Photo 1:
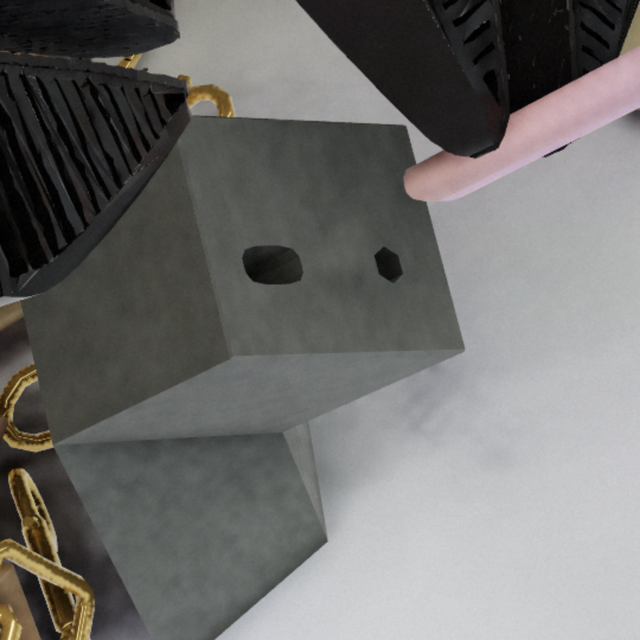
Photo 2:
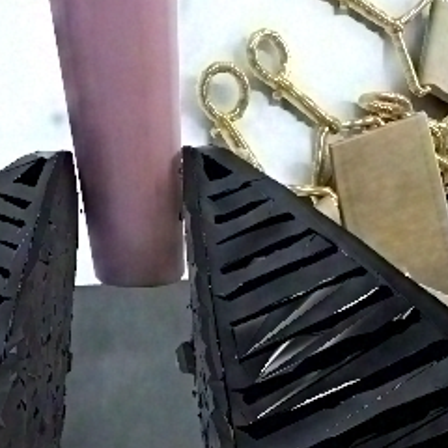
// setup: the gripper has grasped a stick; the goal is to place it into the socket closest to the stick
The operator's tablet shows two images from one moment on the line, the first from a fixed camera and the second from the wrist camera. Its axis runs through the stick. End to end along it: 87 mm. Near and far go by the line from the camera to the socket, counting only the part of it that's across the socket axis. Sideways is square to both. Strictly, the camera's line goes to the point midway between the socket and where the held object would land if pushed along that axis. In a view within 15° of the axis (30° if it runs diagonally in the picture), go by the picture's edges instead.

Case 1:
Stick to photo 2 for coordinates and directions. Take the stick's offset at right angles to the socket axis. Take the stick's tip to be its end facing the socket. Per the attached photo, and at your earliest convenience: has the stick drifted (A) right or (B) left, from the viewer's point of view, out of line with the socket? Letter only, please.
B

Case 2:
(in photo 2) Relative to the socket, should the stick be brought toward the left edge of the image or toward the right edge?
It should be brought toward the right edge.

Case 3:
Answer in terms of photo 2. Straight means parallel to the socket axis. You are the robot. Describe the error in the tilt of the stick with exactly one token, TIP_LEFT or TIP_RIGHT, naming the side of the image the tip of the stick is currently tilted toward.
TIP_LEFT

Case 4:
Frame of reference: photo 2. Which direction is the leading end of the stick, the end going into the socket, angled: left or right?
left

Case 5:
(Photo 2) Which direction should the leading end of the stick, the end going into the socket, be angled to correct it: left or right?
right

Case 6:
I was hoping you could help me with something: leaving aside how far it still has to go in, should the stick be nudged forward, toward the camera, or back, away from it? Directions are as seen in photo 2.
back

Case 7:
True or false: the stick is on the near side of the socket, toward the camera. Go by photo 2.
True

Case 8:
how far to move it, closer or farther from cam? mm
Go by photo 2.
farther, 1.2 mm
